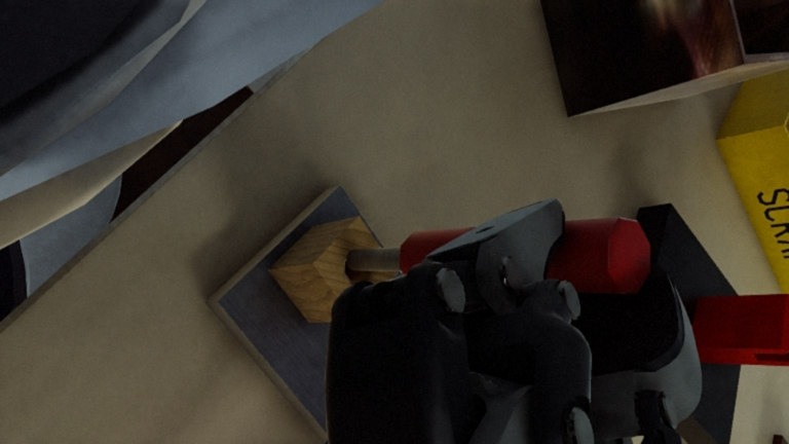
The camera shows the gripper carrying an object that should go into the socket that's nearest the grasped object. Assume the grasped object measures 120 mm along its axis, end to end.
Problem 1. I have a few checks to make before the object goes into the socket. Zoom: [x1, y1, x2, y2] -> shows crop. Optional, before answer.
[300, 200, 410, 310]
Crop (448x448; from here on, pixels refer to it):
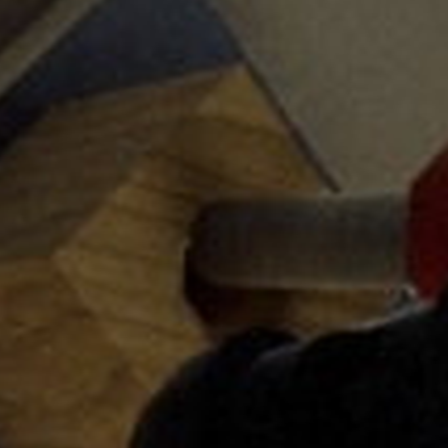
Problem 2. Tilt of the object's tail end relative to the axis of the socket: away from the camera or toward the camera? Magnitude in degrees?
4° toward
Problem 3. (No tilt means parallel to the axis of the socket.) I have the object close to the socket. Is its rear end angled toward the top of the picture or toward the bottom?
Bottom
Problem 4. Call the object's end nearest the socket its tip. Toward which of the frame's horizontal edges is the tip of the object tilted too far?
Toward the top edge
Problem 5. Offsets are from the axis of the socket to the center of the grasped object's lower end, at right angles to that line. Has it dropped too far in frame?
No
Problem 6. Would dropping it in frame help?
Yes
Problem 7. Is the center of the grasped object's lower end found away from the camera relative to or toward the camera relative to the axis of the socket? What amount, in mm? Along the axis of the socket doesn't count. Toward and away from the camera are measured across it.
1.8 mm toward
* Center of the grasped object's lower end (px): [222, 241]
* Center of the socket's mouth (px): [236, 275]
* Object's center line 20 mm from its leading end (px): [345, 240]
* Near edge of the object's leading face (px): [185, 246]
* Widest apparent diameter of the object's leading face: 88 px
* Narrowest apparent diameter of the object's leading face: 73 px
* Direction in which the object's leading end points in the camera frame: [-0.60, 0.06, 0.80]
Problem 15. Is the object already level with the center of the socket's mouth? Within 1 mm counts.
Yes
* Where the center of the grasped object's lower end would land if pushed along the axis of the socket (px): [217, 242]
